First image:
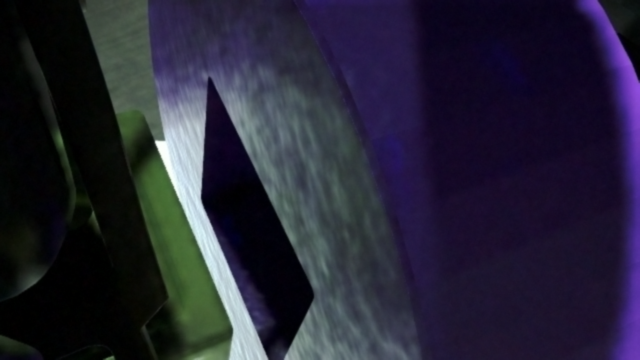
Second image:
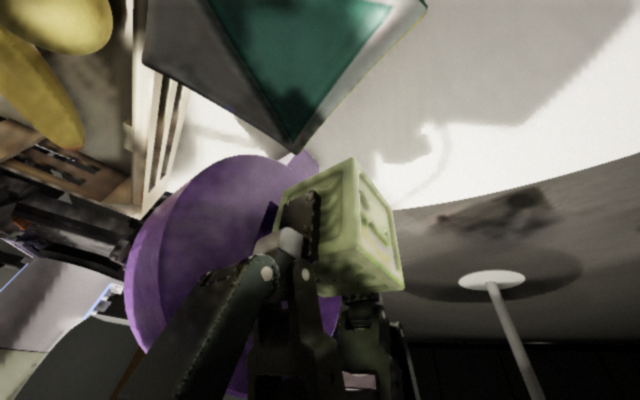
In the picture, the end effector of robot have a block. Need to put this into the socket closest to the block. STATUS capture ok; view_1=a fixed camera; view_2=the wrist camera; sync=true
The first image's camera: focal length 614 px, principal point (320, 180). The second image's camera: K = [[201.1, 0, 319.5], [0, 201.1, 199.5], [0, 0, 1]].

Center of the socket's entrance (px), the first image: (244, 236)
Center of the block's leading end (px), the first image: (186, 268)
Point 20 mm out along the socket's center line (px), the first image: (160, 264)
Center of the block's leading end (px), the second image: (302, 243)
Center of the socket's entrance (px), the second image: (287, 252)
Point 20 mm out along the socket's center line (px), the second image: (309, 246)
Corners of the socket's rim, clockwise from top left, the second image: (270, 200), (316, 236), (305, 306), (241, 277)
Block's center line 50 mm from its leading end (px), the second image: (372, 223)
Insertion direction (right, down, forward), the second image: [-0.80, 0.31, 0.52]
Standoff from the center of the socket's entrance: 14.7 mm
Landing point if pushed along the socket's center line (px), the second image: (286, 247)
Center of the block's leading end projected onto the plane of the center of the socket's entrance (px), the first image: (246, 248)
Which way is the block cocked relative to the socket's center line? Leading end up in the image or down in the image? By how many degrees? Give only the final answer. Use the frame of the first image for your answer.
Up, 1 degree
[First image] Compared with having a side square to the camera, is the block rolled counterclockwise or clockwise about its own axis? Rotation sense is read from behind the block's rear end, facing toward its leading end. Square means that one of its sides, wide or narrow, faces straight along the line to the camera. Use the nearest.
Counterclockwise
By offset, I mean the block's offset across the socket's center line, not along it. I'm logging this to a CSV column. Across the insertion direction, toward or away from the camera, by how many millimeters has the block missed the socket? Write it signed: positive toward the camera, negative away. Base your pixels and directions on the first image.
-1.6
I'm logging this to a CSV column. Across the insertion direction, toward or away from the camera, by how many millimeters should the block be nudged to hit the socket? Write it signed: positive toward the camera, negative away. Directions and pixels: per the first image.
1.6
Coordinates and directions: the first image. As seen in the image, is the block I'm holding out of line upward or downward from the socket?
downward
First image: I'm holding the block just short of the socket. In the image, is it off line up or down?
down
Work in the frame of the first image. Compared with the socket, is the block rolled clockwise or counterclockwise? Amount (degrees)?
Counterclockwise, 2 degrees
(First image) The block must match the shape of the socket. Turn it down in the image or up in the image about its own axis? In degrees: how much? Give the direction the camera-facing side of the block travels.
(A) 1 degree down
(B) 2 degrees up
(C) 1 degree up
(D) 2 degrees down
D
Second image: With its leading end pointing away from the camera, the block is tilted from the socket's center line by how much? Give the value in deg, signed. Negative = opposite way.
0
